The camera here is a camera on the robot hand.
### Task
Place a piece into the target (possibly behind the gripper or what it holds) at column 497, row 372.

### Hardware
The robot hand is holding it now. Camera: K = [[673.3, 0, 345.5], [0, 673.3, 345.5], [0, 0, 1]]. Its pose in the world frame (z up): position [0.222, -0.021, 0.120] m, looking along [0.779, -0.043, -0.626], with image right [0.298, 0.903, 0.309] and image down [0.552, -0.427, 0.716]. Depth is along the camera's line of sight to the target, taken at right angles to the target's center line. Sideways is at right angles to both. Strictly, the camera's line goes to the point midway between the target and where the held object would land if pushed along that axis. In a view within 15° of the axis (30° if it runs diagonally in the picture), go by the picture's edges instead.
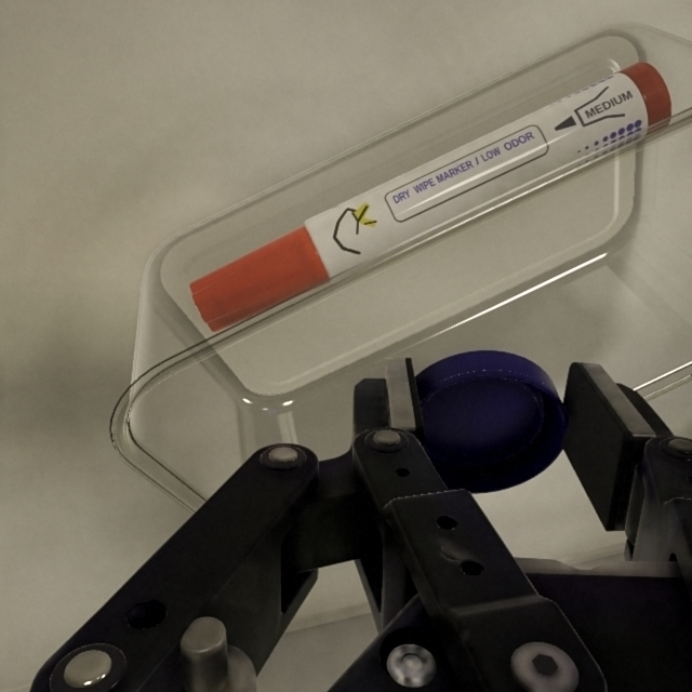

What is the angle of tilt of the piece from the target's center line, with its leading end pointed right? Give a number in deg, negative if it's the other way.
11

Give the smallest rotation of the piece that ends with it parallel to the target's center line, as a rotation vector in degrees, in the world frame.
[-14, 16, 0]

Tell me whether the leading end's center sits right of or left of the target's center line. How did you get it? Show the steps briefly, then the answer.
Leading end at [476, 411], target at [497, 372]
Gap along the axis ≈ 7.6 mm
Pushed straight in, it lands at [463, 388]
Its miss has a component of 37.7 px left
Scale that way ≈ 3.87 px/mm
Offset = 37.7 / 3.87 = 9.7 mm
So: left

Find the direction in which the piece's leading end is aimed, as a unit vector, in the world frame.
[0.27, 0.23, -0.94]

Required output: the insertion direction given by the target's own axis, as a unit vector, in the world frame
[0.00, 0.00, -1.00]

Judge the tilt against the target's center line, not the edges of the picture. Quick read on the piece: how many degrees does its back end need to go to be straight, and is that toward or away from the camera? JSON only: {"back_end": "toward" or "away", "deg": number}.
{"back_end": "away", "deg": 17}

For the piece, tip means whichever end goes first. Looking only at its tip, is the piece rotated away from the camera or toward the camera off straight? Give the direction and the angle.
Away from the camera, 17°
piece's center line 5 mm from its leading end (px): [479, 425]
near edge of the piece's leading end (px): [448, 355]
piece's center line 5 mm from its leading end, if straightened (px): [484, 427]
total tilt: 21 degrees
